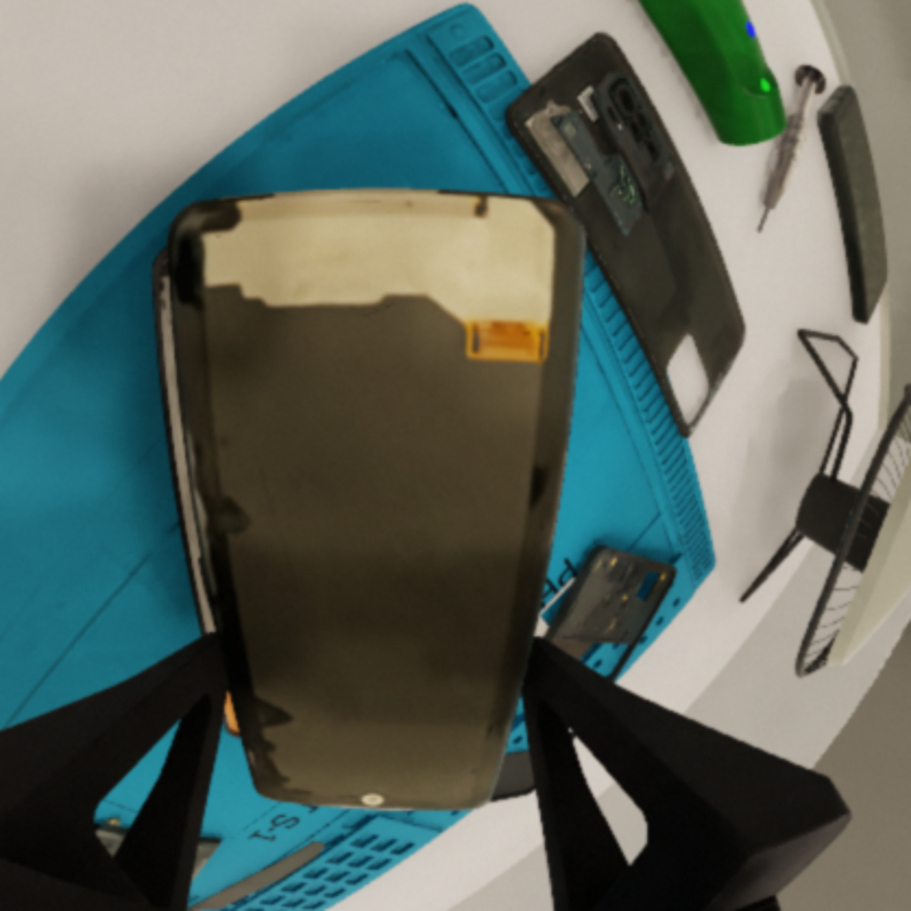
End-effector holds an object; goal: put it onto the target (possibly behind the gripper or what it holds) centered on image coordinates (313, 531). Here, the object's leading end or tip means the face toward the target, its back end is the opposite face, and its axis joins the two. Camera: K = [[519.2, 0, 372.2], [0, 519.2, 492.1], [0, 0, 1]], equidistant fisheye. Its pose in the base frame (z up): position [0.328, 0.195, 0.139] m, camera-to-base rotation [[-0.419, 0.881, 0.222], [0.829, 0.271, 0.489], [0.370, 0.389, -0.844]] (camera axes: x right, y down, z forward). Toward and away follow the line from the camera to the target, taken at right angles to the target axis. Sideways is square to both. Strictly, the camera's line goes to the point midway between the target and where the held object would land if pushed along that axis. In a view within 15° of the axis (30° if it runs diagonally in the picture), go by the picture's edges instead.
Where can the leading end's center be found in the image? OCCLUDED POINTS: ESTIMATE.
[373, 608]
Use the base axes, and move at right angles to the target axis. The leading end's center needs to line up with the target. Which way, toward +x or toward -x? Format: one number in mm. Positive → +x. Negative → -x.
4.3
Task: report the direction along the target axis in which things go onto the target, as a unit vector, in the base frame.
[0.00, 0.00, -1.00]
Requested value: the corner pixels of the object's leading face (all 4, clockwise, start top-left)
[166, 208], [588, 205], [489, 806], [260, 796]
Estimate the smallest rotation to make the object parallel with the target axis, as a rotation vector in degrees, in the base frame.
[-22, -11, 0]
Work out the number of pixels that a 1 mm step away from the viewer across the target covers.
3.1
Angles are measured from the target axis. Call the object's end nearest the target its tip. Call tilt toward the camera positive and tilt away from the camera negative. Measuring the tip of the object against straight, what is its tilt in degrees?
-11.2°
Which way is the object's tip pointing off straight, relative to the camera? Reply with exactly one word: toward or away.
away
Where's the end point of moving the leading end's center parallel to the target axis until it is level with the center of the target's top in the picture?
[314, 516]
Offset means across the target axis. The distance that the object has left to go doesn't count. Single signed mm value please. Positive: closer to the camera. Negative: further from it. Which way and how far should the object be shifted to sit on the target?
-3.8
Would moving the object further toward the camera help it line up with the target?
No
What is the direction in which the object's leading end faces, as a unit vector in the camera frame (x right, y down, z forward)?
[0.06, -0.41, 0.91]
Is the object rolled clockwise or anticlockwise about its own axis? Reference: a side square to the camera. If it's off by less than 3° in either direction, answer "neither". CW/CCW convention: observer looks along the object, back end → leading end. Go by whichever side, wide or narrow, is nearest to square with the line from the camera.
anticlockwise
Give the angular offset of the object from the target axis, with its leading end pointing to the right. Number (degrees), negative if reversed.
22.3
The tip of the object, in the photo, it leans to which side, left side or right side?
right
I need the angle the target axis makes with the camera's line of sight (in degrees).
31.9°
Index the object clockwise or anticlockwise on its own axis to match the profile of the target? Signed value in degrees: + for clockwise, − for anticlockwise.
0.8
